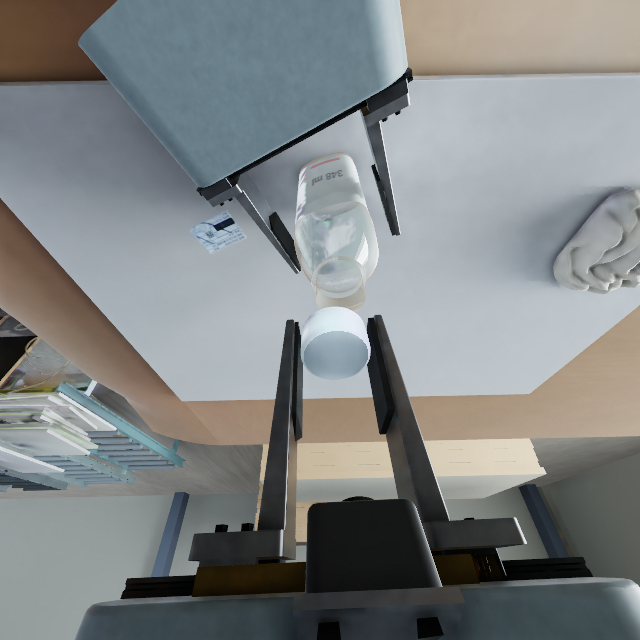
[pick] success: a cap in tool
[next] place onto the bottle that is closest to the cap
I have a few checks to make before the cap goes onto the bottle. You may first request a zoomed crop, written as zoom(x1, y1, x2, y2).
zoom(280, 260, 410, 390)
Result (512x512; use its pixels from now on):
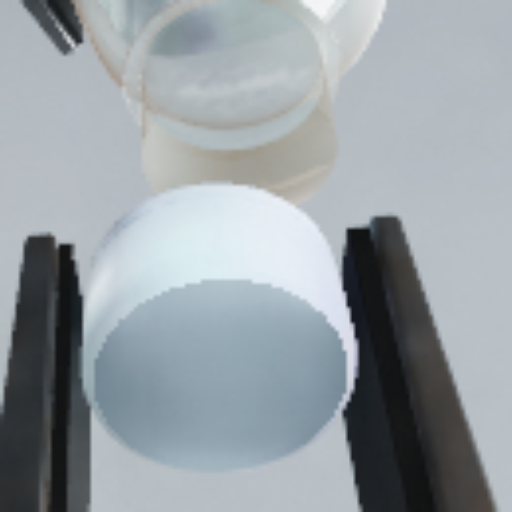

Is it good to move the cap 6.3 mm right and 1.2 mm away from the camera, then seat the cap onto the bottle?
Not yet. Swing the cap's tail end 14 deg away from the camera, pivoting on its leading end. Then make that move, and push it straight on.

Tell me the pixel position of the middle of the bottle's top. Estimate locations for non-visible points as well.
(239, 157)

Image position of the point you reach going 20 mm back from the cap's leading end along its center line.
(220, 379)

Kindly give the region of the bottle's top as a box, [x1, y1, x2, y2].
[142, 82, 338, 222]

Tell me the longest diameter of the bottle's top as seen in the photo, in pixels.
196 px

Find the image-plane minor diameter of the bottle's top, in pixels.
139 px

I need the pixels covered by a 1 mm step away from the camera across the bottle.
4.3

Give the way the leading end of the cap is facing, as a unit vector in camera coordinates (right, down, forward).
[-0.02, -0.56, 0.83]

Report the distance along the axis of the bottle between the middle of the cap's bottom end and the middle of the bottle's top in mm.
28.9 mm

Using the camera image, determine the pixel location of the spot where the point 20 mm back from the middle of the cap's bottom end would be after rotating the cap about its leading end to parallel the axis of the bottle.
(218, 403)

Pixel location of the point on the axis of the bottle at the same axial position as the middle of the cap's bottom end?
(253, 291)

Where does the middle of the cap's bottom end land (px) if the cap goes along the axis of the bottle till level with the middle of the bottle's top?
(202, 155)

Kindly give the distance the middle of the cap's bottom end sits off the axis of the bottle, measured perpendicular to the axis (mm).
6.4 mm
